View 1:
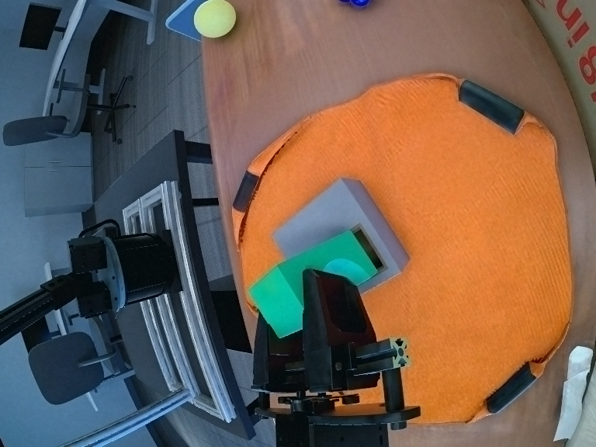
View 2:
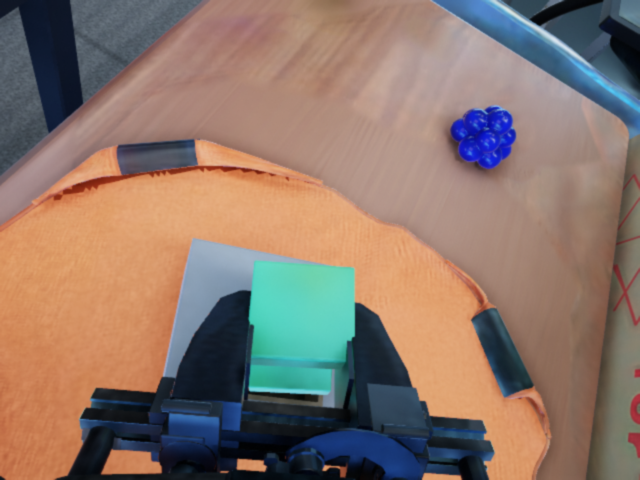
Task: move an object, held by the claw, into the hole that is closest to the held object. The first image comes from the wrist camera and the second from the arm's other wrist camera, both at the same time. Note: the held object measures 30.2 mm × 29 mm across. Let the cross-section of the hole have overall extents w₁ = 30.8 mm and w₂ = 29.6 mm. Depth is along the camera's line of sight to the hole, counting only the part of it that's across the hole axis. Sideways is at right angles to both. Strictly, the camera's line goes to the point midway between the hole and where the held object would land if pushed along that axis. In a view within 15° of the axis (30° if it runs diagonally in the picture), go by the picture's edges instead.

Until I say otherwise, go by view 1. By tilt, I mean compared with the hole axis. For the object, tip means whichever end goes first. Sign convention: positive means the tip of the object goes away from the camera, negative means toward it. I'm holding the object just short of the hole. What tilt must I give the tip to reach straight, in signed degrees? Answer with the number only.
13
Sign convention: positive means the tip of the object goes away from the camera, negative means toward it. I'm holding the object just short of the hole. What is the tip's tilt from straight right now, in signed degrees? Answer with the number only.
-13
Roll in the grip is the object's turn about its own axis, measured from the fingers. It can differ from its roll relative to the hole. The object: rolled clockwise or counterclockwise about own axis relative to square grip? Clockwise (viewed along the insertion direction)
Counterclockwise
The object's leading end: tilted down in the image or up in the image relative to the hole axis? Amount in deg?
Up, 1°
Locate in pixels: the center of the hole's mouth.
(352, 259)
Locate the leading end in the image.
(347, 262)
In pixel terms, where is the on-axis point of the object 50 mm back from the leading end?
(291, 297)
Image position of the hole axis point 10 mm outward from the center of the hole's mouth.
(346, 262)
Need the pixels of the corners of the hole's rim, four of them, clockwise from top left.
(322, 251), (359, 226), (384, 267), (345, 289)
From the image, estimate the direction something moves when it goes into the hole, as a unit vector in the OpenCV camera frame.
[0.53, -0.09, 0.85]
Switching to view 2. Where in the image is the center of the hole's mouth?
(285, 360)
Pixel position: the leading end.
(290, 355)
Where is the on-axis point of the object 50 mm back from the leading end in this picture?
(300, 319)
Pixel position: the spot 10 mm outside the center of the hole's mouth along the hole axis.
(291, 355)
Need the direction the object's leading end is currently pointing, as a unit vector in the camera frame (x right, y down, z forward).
[-0.11, 0.43, 0.89]
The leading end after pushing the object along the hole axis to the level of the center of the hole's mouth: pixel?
(284, 360)
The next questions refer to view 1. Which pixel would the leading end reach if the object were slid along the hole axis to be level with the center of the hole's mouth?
(352, 259)
